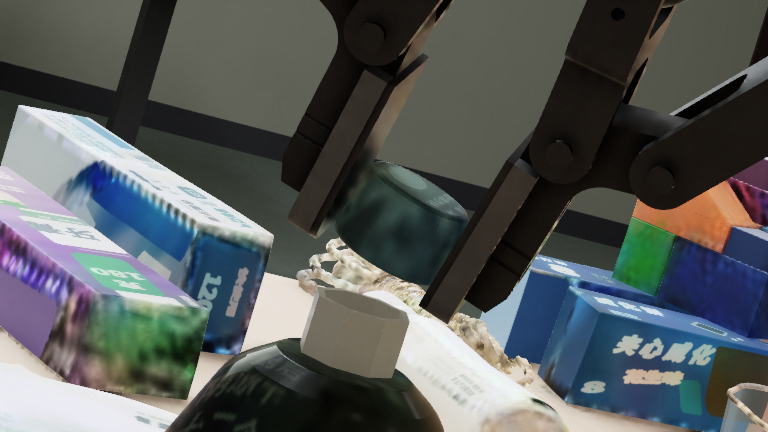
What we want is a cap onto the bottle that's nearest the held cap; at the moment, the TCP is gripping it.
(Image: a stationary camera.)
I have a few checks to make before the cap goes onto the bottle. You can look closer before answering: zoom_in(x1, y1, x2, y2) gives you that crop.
zoom_in(280, 170, 480, 370)
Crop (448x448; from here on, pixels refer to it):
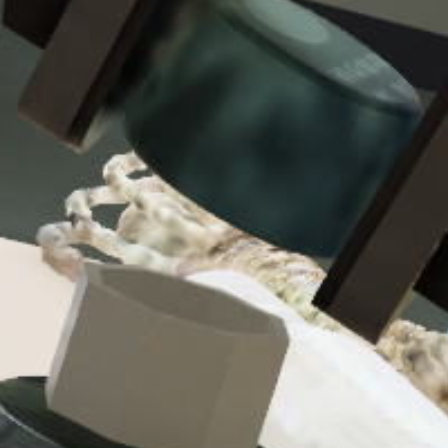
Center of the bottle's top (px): [187, 300]
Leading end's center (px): [231, 191]
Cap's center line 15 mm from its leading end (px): [315, 47]
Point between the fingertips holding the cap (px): [260, 135]
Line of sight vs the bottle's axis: 78.3°
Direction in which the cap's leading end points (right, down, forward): [-0.49, 0.84, 0.22]
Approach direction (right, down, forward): [-0.30, 0.94, 0.16]
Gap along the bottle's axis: 9.3 mm
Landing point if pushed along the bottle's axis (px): [199, 289]
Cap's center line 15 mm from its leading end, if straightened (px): [282, 31]
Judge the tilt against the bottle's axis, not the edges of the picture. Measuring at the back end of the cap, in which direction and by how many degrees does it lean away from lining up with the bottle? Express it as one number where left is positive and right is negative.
-12.3°
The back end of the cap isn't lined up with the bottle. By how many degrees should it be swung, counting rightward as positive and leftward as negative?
-12.3°
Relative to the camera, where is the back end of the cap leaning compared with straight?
Toward the camera
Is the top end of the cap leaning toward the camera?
Yes
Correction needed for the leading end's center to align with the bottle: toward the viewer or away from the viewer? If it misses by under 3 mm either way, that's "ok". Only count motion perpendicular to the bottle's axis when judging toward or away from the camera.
Toward
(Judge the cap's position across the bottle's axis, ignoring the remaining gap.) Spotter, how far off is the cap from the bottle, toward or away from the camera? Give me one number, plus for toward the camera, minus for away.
-6.5 mm
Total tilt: 12.9°
